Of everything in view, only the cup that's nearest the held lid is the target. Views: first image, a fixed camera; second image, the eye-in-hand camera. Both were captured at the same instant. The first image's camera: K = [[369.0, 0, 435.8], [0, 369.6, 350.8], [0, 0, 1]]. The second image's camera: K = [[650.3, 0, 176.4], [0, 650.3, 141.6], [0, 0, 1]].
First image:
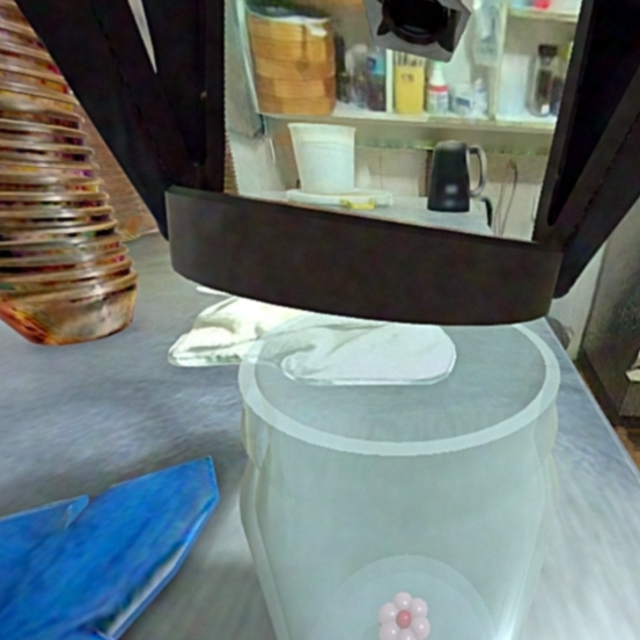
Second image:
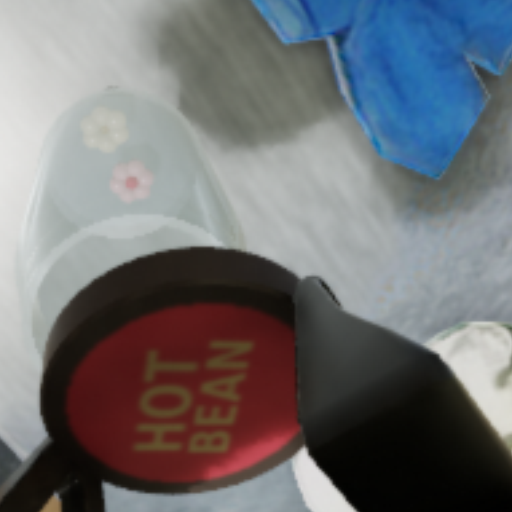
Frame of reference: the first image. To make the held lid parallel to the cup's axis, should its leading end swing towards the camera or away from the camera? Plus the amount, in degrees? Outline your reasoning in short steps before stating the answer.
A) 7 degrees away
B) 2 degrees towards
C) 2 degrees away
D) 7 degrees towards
If it were straight, the held lid would be seen about 74° from end-on
It's seen about 81° from end-on
Its rear end leans 81 - 74 = 7° away from the camera, so its leading end points towards the camera
Answer: A
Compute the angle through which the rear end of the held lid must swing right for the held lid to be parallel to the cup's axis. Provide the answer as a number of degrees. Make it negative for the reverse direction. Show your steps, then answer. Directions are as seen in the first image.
Leading end at (377, 275)
10 mm back along its center line: (382, 226)
If it were straight, that would be at (376, 226)
The difference has a component of 6.2 px right
At about 5.02 px/mm, that's 6.2 / 5.02 = 1.2 mm
Its rear end leans asin(1.2 / 10) = 7° that way, so its leading end points left
Answer: -7
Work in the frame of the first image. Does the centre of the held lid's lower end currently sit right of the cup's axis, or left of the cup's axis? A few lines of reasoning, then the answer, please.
Leading end at (377, 275), cup at (405, 348)
Gap along the axis ≈ 11.3 mm
Pushed straight on, it lands at (379, 324)
Its miss has a component of 25.3 px left
Scale that way ≈ 4.72 px/mm
Offset = 25.3 / 4.72 = 5.4 mm
Answer: left
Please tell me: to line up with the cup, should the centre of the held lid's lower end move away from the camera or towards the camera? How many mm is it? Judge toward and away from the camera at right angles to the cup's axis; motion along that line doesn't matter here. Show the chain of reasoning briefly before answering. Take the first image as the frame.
The first image: leading end at (377, 275), cup at (405, 348)
The second image: leading end at (188, 362), cup at (138, 320)
Let g be the gap along the axis, d the offset away from the first image's camera, and s the offset to the right in the first image
s ≈ -5.4 mm
In the first image it looks 15.3 mm out along the axis: 0.89 g + 0.46 d + 0.02 s = 15.3
In the second image it looks 11.2 mm across the axis (right is positive): 0.57 d - 0.82 s = 11.2
Solving: g = 11.2 mm, d = 11.9 mm
Answer: 11.9 mm towards
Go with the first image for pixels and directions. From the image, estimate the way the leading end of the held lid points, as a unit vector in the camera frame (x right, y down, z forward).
[-0.15, 0.93, 0.32]
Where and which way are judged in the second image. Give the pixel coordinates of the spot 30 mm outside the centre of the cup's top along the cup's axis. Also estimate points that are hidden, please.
(147, 397)
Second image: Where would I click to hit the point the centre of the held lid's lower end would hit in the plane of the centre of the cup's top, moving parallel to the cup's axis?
(183, 335)
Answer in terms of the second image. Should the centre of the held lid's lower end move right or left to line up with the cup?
left
